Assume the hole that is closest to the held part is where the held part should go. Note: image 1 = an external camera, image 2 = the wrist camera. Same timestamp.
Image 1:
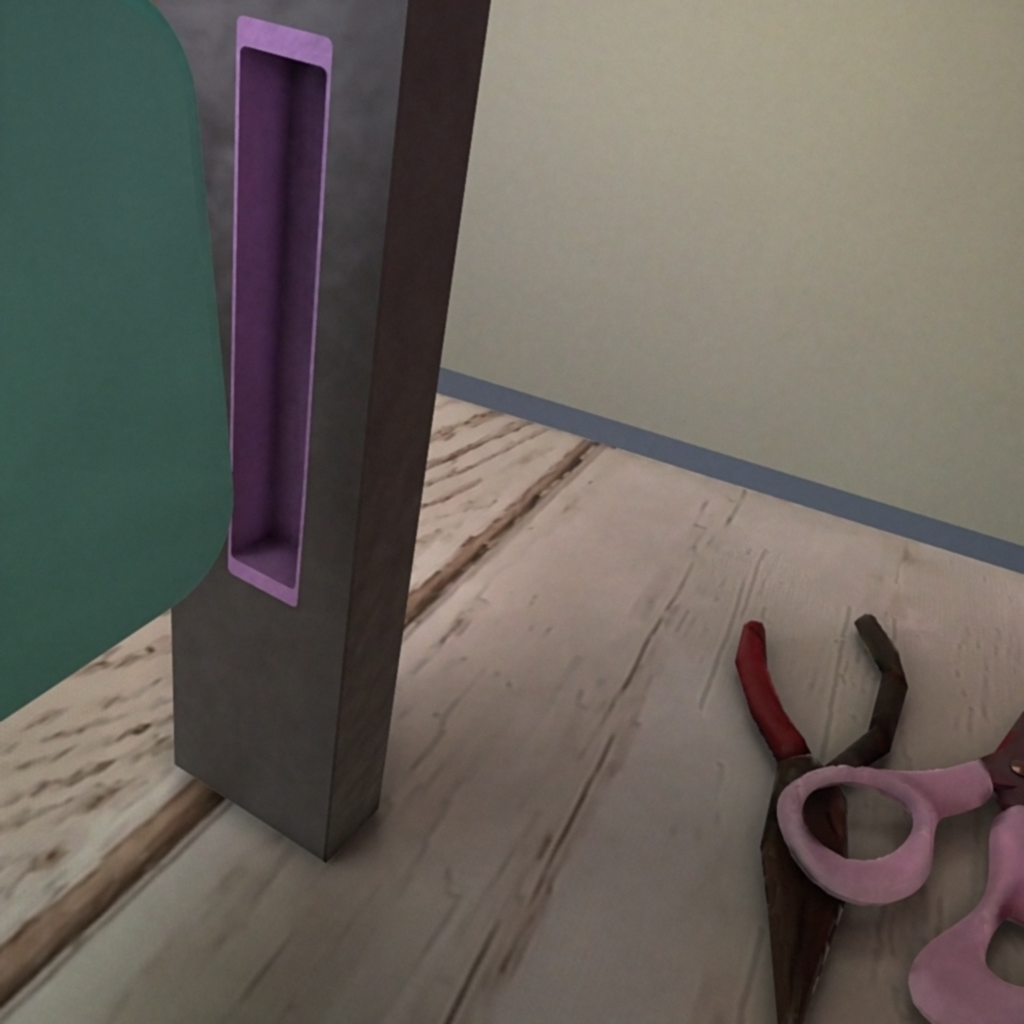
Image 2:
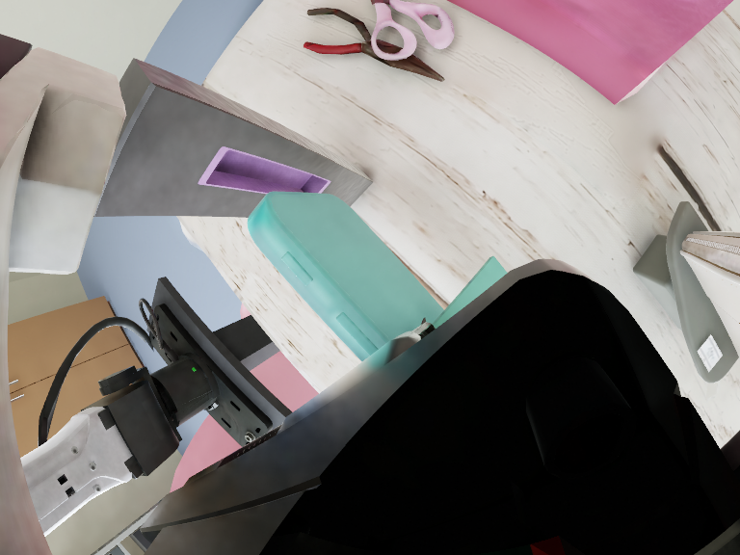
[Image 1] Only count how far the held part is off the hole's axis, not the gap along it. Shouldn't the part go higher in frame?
No
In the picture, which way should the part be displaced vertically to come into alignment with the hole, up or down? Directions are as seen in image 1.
Down
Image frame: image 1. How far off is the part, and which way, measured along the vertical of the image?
8.6 mm toward the top
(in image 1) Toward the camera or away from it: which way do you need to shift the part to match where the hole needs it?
Away
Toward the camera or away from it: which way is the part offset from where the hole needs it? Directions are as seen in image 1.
Toward
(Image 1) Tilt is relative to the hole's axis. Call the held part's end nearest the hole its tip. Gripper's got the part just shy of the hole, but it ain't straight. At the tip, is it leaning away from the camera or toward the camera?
Toward
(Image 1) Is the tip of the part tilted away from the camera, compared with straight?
No
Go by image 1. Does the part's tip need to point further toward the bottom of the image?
Yes
